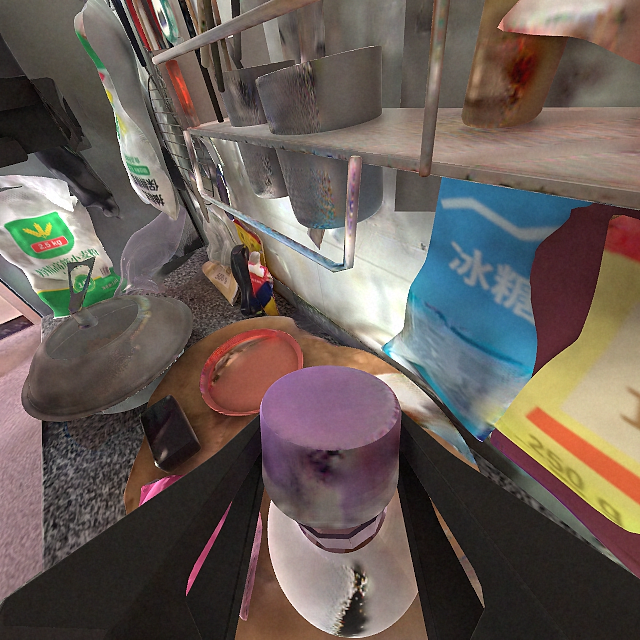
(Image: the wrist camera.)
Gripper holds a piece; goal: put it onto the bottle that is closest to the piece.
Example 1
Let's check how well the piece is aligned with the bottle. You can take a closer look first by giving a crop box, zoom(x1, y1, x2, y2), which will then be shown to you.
zoom(220, 320, 480, 580)
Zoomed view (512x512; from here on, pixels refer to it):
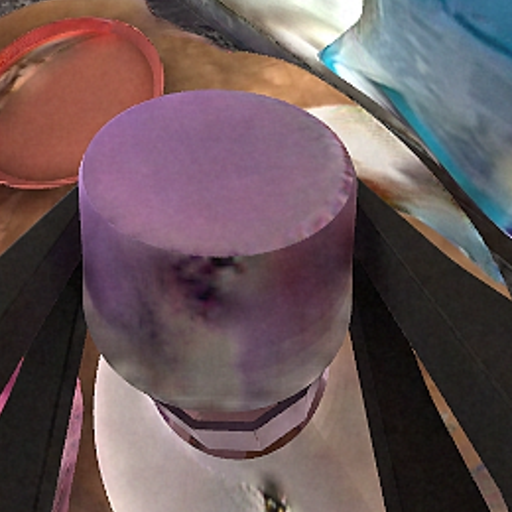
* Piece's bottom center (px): [216, 277]
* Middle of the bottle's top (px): [224, 303]
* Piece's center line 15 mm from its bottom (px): [216, 212]
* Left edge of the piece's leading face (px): [83, 301]
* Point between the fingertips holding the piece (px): [215, 202]
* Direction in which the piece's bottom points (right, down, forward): [0.01, 0.94, 0.33]
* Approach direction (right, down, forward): [0.13, 0.71, 0.69]
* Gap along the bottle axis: 14.8 mm
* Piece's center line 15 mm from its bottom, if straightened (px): [206, 245]
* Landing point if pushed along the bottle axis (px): [223, 303]
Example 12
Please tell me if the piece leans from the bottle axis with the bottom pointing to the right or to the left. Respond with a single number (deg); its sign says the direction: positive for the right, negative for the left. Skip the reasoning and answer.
-13
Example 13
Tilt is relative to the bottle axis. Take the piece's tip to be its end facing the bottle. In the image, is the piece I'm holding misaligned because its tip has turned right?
No
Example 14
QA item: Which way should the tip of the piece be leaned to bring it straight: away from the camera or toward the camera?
The tip should be leaned 22° away from the camera.
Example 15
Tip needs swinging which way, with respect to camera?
Away from the camera.
